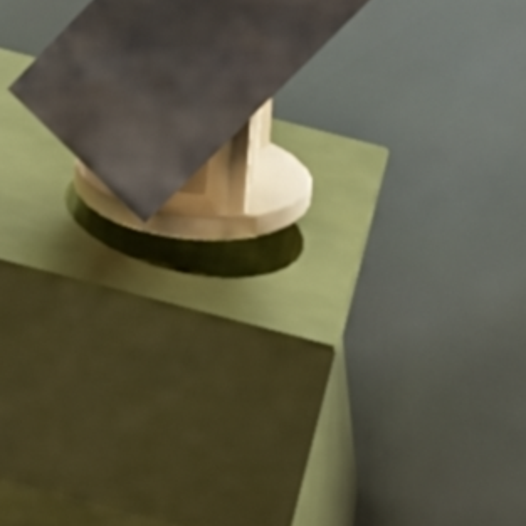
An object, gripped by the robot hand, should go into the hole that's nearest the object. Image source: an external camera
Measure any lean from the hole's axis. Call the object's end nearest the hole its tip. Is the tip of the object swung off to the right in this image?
Yes.
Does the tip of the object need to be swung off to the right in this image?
No.
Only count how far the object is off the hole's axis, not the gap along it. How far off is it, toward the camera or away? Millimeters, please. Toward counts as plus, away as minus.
+3.8 mm
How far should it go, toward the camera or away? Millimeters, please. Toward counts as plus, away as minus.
-3.8 mm
